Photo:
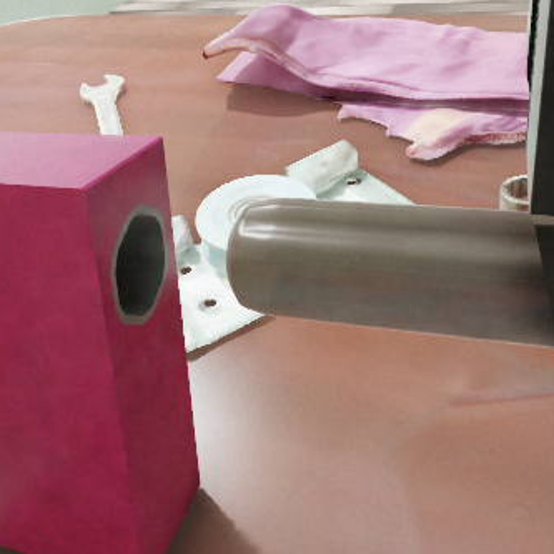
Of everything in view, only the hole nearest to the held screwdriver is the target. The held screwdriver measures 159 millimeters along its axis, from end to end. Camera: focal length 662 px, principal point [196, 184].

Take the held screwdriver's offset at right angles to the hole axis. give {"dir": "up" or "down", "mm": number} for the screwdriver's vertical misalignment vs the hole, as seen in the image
{"dir": "up", "mm": 4.0}
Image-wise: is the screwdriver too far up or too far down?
Too far up
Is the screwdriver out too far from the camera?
No
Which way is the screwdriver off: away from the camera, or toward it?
toward
